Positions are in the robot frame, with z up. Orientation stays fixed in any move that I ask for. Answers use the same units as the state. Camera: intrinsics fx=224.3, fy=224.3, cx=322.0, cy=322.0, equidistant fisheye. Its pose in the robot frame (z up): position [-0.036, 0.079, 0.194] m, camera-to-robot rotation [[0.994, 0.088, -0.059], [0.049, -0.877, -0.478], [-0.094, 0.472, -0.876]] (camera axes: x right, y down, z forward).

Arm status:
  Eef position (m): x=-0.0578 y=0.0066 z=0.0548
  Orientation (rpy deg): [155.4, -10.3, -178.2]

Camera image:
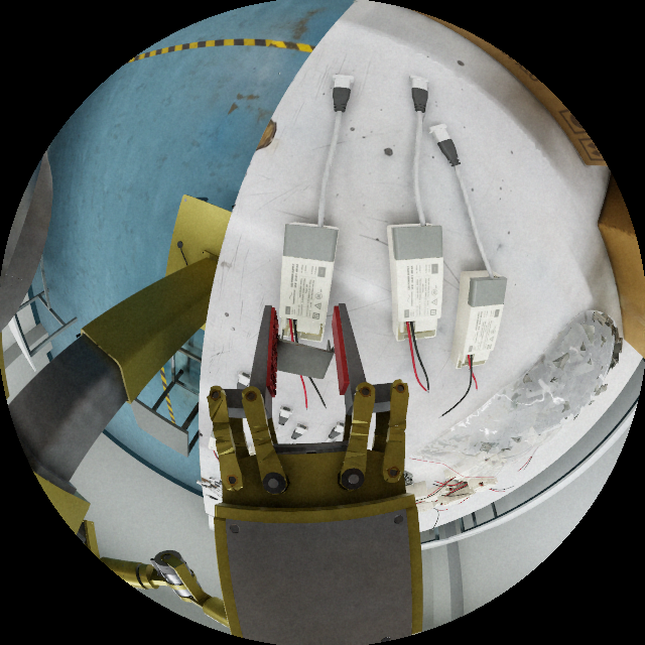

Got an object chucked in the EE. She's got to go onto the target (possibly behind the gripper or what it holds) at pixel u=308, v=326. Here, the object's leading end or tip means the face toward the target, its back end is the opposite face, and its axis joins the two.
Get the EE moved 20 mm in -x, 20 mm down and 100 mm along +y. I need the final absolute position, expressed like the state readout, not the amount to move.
x=-0.0778 y=0.1066 z=0.0348

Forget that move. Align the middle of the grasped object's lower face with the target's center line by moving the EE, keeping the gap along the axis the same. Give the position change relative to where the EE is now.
x=-0.0002 y=0.0000 z=0.0000
